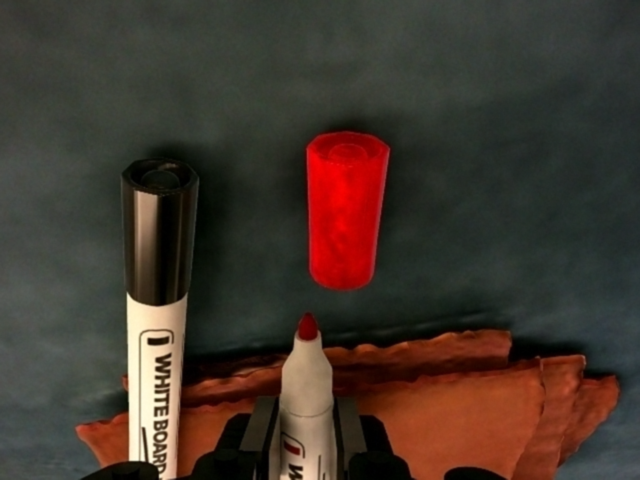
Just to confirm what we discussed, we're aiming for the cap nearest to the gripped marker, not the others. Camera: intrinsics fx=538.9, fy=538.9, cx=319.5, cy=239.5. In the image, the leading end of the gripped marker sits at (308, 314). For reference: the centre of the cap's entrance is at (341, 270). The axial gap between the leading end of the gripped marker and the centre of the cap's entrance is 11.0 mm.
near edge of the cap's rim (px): (341, 288)
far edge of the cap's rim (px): (341, 255)
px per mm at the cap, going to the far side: 2.5
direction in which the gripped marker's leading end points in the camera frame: [0.03, -0.90, -0.44]
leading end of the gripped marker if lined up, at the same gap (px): (339, 307)
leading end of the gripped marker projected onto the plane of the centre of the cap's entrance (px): (308, 277)

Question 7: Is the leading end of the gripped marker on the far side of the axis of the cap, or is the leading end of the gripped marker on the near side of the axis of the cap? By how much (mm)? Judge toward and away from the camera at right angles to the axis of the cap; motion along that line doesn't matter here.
near side, 2.9 mm

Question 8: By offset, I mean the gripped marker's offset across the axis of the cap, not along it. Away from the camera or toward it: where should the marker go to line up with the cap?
Away from it

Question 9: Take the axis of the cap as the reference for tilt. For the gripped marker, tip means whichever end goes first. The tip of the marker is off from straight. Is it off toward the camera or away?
away

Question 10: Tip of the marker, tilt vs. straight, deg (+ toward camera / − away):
-7°

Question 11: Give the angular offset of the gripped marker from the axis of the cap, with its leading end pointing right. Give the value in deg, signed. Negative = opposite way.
0
